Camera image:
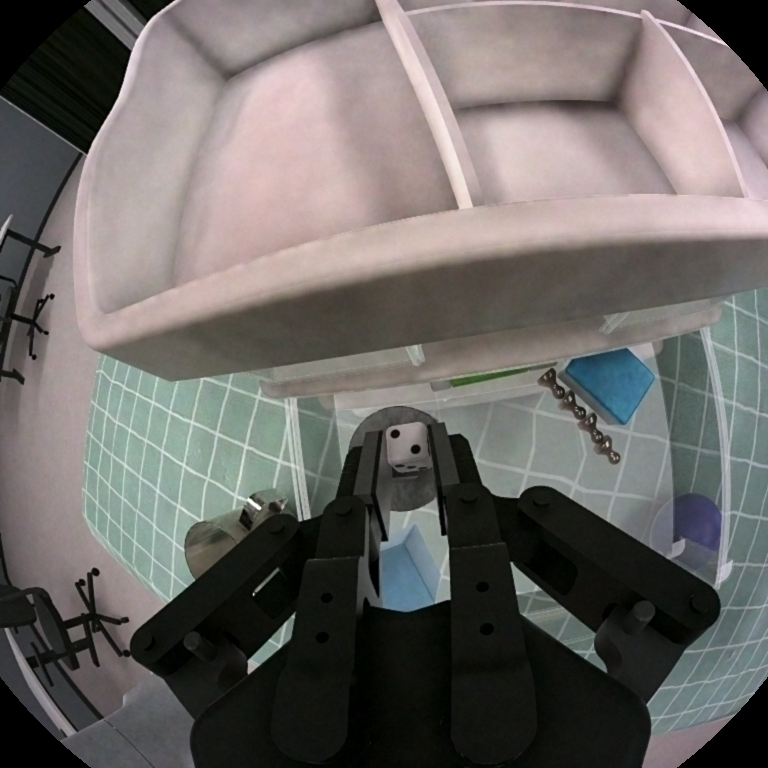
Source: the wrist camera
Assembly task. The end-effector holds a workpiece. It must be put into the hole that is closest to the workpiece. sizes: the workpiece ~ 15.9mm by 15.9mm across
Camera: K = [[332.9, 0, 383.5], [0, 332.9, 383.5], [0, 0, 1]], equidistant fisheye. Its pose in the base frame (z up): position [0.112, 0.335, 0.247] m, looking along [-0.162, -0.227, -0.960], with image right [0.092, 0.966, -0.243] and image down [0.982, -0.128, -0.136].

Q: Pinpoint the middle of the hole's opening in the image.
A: [398, 459]

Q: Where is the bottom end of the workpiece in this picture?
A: [414, 454]

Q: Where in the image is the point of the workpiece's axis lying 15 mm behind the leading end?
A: [405, 442]

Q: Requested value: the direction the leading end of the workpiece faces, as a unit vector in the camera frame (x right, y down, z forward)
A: [0.30, 0.48, 0.82]

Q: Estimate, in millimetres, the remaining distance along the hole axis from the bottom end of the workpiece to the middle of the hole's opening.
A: Unclear from nearly end-on: about 1 to 17 mm. A side view would settle it.

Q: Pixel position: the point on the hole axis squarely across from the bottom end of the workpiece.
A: [392, 462]

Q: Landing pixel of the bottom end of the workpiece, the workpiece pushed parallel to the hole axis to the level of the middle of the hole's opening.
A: [418, 452]

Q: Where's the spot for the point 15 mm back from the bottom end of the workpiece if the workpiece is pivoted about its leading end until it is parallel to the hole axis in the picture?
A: [408, 456]

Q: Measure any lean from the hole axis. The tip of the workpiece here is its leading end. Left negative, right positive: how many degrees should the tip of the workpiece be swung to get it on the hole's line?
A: -4°

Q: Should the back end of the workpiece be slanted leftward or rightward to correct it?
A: It should be slanted rightward.

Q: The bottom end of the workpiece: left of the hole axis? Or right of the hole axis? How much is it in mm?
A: Right, 9.4 mm

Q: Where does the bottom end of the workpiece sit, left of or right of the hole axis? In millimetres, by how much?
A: Right, 9.4 mm

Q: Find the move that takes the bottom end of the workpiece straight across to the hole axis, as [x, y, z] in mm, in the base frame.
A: [2.6, -9.7, 0.0]

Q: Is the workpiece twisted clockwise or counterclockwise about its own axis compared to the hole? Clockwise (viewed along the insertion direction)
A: Counterclockwise

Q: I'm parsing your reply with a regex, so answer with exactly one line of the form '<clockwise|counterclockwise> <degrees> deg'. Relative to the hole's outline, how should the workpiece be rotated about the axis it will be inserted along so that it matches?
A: clockwise 3 deg

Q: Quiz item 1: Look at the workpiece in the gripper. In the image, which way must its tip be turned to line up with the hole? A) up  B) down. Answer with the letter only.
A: A

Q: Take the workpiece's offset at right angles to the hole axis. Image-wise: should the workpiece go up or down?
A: Down

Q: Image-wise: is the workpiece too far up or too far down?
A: Too far up

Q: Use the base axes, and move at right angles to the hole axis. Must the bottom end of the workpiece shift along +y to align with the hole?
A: No

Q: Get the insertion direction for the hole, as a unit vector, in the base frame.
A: [0.00, 0.00, -1.00]

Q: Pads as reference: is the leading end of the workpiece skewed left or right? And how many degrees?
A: Right, 8°
